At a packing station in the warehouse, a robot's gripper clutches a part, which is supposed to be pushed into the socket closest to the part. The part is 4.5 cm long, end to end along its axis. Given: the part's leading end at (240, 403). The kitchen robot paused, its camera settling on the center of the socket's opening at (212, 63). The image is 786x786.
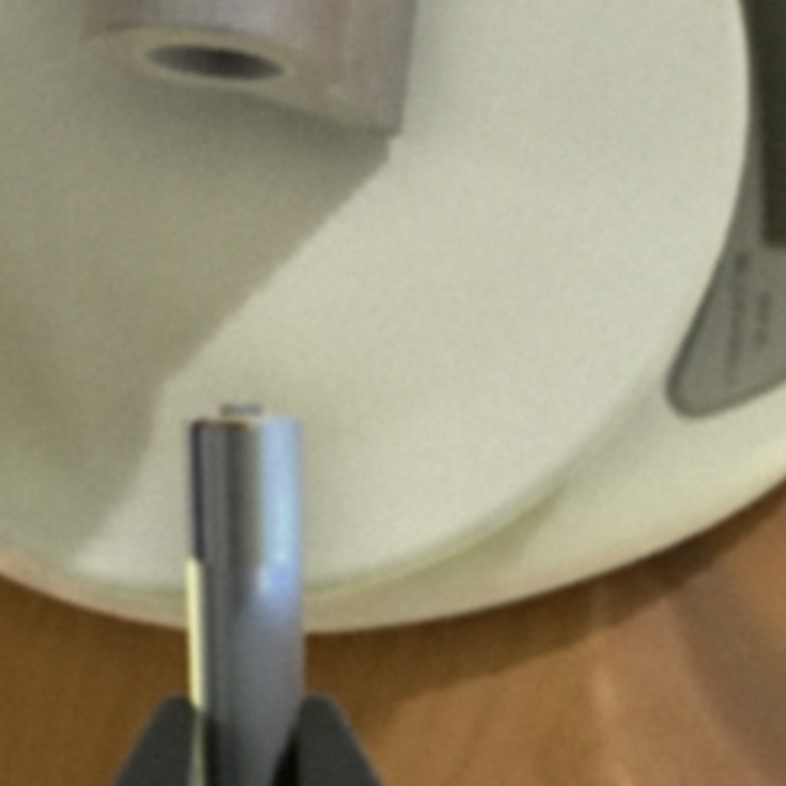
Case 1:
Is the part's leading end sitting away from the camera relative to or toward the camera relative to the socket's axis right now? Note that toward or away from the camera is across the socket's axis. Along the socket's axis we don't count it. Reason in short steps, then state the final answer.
Leading end at (240, 403), socket at (212, 63)
Gap along the axis ≈ 26.7 mm
Pushed straight in, it lands at (281, 86)
Its miss has a component of 14.6 px away from the camera
Scale that way ≈ 2.41 px/mm
Offset = 14.6 / 2.41 = 6.1 mm
Final answer: Away
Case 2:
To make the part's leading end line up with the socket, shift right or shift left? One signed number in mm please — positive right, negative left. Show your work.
Leading end at (240, 403), socket at (212, 63)
Gap along the axis ≈ 26.7 mm
Pushed straight in, it lands at (281, 86)
Its miss has a component of 71.1 px right
Scale that way ≈ 12.41 px/mm
Offset = 71.1 / 12.41 = 5.7 mm
Final answer: -5.7
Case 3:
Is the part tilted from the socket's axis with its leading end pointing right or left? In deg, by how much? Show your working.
Leading end at (240, 403)
30 mm back along its center line: (245, 750)
If it were straight, that would be at (198, 747)
The difference has a component of 46.9 px right
At about 11.52 px/mm, that's 46.9 / 11.52 = 4.1 mm
Its tail end leans asin(4.1 / 30) = 8° that way, so its leading end points left
Final answer: Left, 8 deg
